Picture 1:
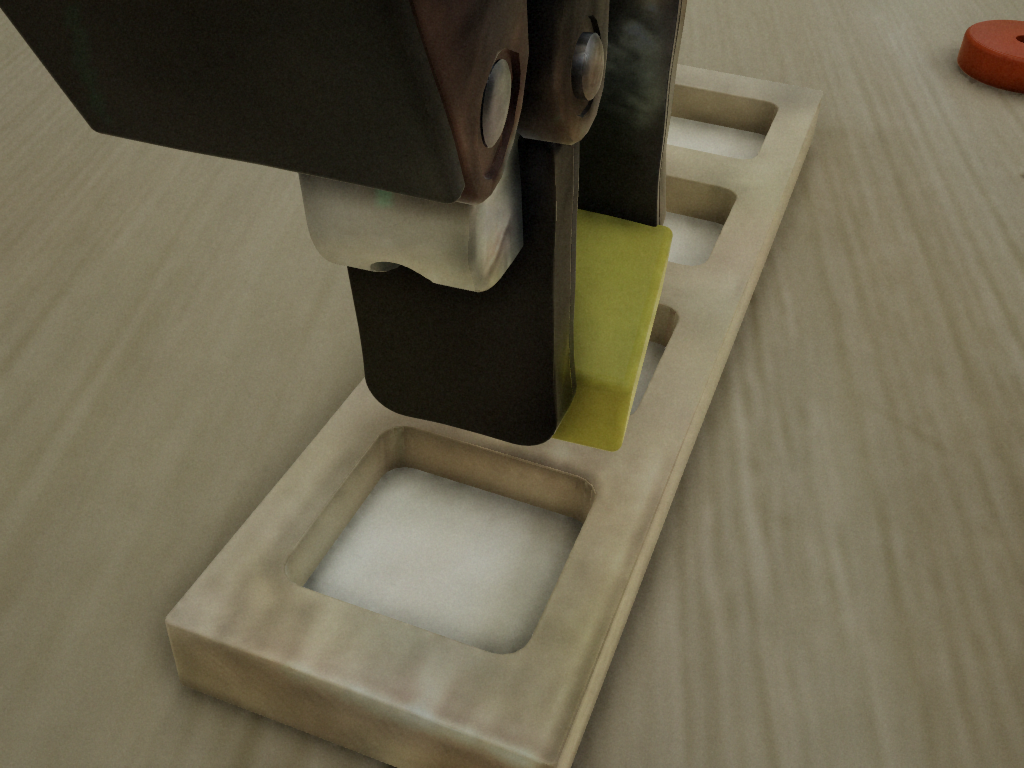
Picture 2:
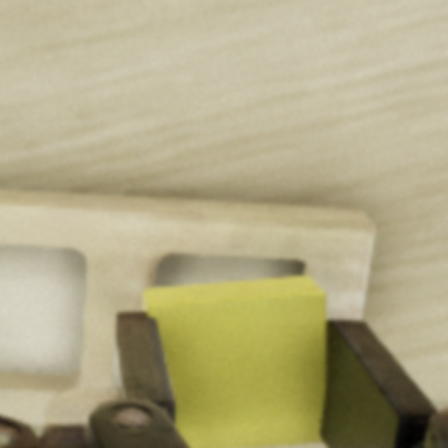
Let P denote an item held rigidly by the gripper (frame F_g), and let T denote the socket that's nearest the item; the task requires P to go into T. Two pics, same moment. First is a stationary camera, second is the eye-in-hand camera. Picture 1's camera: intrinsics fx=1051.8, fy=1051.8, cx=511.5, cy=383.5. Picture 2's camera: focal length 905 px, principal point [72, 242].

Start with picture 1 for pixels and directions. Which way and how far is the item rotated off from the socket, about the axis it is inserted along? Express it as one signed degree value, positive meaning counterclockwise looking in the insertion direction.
+7°

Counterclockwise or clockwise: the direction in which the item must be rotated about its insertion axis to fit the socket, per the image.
clockwise

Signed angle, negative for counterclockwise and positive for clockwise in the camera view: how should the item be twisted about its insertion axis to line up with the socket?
7°

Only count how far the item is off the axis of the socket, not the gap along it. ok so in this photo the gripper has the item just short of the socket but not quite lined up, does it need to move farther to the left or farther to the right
farther to the left

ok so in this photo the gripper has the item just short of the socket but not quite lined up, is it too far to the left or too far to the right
too far to the right

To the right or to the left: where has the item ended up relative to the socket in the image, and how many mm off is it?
To the right, 9.9 mm

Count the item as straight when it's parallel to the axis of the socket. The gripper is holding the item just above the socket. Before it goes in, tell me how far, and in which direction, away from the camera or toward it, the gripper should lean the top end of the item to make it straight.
5 degrees, away from the camera

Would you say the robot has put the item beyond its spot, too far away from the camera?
Yes
